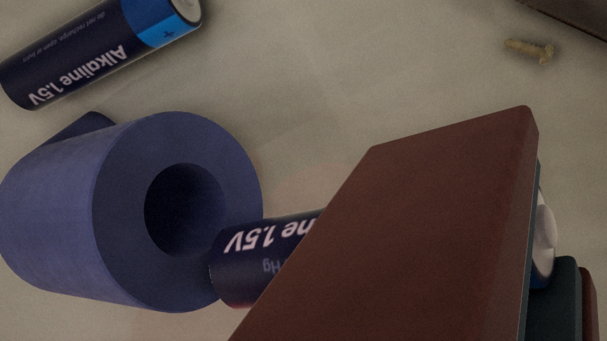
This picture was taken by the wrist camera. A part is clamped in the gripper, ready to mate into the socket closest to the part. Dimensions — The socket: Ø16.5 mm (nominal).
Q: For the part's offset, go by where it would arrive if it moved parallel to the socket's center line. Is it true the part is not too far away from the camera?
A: No

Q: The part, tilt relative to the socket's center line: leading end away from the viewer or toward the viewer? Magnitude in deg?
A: 9° toward

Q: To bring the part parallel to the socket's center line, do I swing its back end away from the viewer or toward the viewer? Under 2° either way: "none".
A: toward

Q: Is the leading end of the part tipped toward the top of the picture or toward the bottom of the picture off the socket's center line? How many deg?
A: 7° down

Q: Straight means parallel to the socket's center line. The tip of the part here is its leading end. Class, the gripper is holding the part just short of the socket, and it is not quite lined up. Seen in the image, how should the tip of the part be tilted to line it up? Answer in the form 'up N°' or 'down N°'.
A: up 7°
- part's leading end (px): (237, 266)
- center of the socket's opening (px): (187, 210)
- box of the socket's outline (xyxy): [143, 162, 226, 258]
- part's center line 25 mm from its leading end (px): (366, 249)
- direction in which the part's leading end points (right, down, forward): [-0.80, 0.19, 0.57]
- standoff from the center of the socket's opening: 7.9 mm
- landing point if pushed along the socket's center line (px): (210, 264)
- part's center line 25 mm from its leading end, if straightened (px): (350, 273)
